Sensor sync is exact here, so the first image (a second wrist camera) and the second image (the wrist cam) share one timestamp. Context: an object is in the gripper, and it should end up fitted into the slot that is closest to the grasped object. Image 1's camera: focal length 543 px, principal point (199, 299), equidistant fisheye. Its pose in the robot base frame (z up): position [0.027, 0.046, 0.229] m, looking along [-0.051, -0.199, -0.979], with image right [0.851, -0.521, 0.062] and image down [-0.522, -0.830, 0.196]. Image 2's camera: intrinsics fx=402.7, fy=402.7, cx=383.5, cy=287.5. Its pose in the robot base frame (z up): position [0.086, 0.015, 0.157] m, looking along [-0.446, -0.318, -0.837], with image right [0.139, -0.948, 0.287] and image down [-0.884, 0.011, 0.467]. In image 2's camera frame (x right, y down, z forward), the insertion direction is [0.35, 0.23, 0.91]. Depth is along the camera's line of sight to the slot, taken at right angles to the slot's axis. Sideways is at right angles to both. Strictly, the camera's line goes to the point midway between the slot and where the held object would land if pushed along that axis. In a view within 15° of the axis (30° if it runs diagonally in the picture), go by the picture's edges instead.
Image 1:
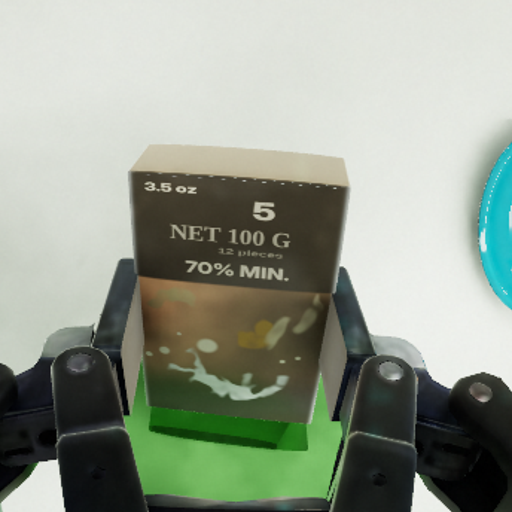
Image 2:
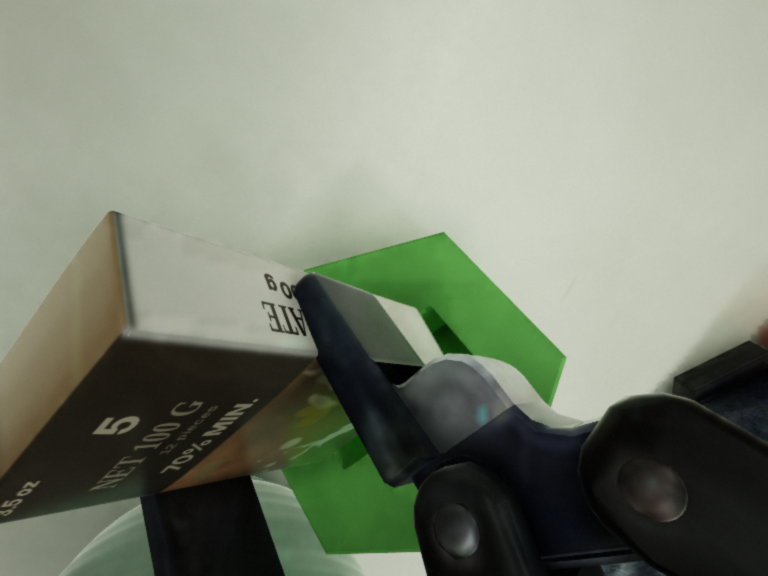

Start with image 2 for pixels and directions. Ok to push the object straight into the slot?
Not yet. Tilt the object's tail end 14 deg nearer to the camera, pivoting on its leading end. Roll it 8 deg anticlockwise, as seen from its tail end. Shift the object 3 mm nearer to the camera. Then guide it straight in.
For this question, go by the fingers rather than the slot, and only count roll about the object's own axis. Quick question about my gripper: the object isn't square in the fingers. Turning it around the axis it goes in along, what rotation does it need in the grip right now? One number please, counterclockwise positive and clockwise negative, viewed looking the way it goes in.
7°
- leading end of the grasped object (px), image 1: (231, 393)
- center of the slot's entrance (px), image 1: (231, 414)
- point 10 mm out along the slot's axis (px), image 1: (238, 396)
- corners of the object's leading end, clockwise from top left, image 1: (160, 362), (311, 378), (310, 425), (145, 407)
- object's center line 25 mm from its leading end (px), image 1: (235, 329)
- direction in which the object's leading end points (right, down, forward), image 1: [0.00, 0.82, 0.58]
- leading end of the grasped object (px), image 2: (367, 385)
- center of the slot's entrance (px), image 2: (387, 386)
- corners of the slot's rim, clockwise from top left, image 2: (306, 408), (427, 301), (478, 360), (345, 473)
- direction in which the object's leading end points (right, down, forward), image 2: [0.57, 0.20, 0.79]
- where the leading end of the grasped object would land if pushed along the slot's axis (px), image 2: (378, 385)
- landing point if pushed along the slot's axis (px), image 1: (225, 408)
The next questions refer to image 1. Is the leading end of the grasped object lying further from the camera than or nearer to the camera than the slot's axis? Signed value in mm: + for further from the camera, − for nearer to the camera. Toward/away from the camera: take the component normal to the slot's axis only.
1
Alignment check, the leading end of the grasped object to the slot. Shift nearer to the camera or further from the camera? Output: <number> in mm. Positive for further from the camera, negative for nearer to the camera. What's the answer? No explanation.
-1
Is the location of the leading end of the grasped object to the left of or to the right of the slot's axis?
left
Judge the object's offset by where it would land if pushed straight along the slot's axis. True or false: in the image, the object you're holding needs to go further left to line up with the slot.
False
